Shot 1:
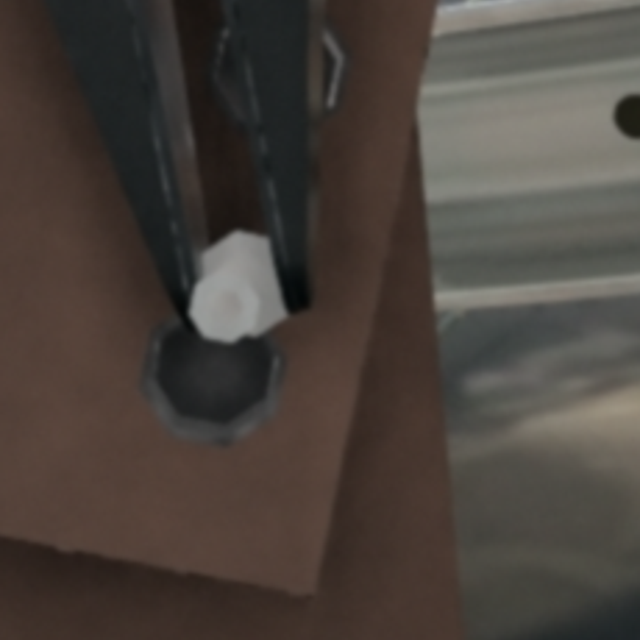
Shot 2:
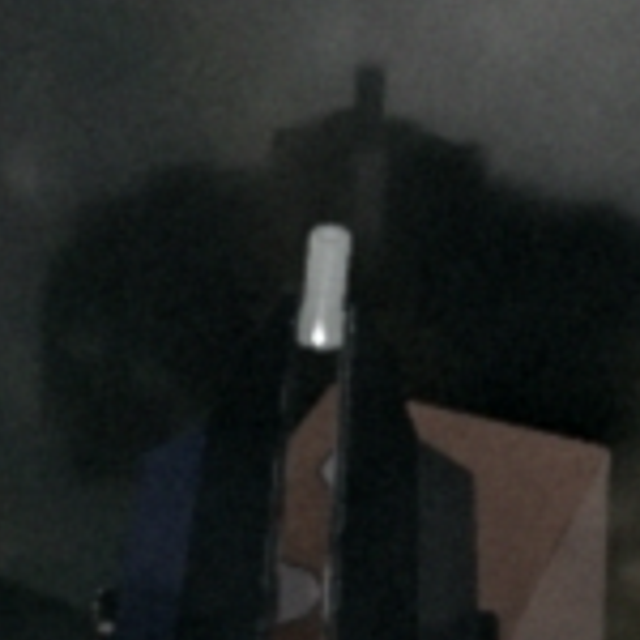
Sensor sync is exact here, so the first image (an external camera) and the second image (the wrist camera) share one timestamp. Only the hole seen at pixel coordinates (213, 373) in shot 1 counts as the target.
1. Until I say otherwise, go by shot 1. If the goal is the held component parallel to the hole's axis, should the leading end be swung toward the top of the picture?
No
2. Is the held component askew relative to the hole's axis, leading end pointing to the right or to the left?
Right
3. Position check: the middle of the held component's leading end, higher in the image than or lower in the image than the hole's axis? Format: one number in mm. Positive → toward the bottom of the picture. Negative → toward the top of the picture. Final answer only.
-8
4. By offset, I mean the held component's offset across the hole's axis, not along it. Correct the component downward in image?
Yes
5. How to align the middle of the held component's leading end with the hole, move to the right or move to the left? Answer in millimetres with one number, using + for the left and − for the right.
+2
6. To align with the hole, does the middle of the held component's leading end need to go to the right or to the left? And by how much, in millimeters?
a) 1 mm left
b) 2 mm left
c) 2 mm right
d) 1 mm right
b
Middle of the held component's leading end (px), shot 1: (249, 280)
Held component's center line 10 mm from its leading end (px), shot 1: (229, 302)
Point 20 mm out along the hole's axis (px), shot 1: (211, 406)
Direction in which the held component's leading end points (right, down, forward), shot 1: [0.02, -0.02, 1.00]
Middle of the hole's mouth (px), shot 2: (362, 470)
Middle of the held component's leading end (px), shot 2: (319, 339)
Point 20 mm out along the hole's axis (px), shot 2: (356, 317)
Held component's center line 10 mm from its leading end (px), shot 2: (328, 254)
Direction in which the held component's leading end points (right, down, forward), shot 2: [-0.11, 0.91, 0.40]
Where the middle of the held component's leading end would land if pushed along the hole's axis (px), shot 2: (327, 511)
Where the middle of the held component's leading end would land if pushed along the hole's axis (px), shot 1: (245, 262)
